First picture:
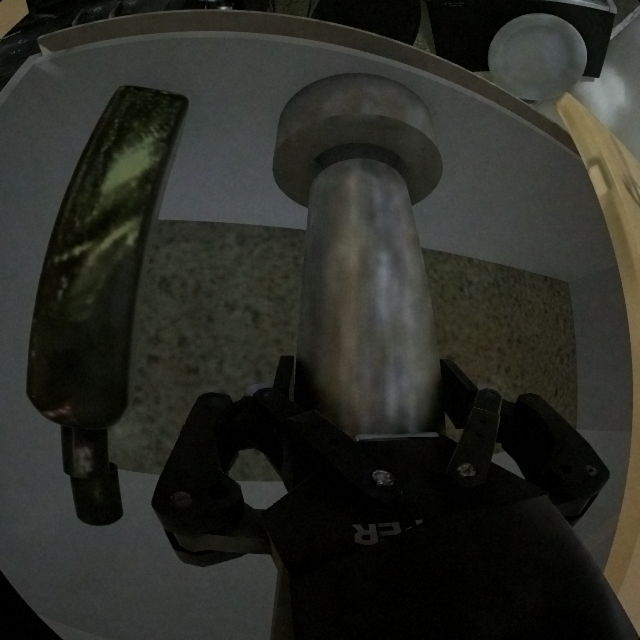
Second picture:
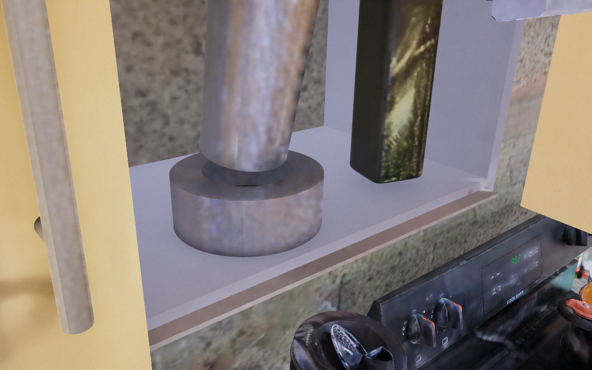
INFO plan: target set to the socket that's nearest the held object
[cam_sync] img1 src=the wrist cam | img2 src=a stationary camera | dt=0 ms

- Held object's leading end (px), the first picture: x=358, y=195
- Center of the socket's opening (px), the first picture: x=358, y=176
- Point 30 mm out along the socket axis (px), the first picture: x=359, y=210
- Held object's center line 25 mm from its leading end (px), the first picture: x=360, y=221
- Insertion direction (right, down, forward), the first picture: [0.03, -0.98, 0.19]
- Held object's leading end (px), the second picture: x=243, y=151
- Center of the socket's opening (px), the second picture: x=247, y=169
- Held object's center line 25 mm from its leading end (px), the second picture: x=247, y=122
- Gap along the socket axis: 14.8 mm
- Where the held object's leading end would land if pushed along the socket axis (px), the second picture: x=244, y=168
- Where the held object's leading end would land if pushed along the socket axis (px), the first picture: x=358, y=179
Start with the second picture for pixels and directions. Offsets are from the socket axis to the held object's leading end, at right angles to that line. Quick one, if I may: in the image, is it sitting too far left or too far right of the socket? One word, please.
left
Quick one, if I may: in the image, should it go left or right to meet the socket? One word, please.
right
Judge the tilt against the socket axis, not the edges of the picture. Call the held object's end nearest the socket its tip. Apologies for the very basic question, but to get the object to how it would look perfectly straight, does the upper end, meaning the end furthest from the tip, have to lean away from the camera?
Yes
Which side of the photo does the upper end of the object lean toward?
The right.
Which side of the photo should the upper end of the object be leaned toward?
The left.
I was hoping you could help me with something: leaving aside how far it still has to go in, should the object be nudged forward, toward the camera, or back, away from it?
forward
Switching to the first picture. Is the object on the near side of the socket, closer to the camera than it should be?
No
